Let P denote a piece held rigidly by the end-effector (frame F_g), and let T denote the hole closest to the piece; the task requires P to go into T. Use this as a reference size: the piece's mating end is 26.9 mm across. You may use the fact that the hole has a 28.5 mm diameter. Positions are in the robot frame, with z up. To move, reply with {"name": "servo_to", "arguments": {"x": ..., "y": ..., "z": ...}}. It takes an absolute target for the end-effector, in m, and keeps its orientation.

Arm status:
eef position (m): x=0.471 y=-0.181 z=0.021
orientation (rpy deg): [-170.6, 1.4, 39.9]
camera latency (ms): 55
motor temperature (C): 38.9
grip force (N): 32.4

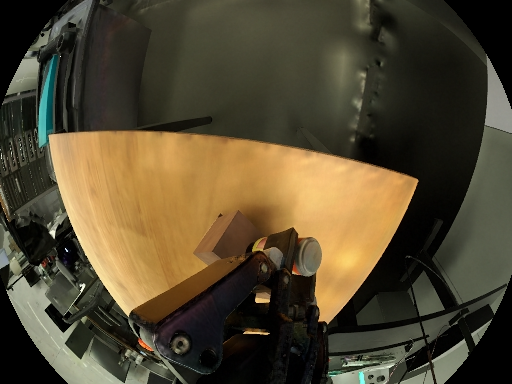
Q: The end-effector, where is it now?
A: x=0.471 y=-0.181 z=0.021
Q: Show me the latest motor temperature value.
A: 38.9 C
